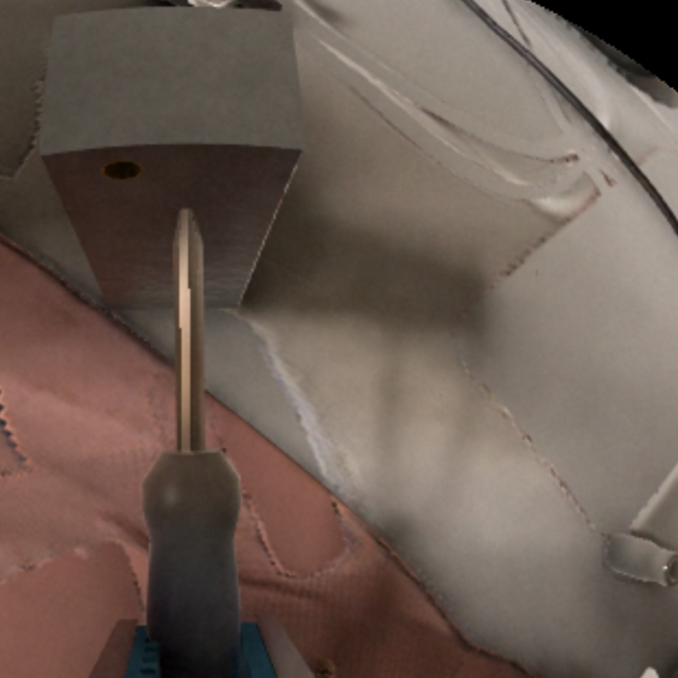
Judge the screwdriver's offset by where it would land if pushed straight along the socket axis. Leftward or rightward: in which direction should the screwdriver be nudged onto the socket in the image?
Leftward
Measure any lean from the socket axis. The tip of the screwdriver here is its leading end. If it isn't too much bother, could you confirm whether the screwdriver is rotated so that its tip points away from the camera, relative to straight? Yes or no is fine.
No
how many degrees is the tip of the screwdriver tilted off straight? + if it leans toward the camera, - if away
+9°
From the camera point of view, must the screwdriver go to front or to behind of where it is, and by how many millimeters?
To front, 7.5 mm
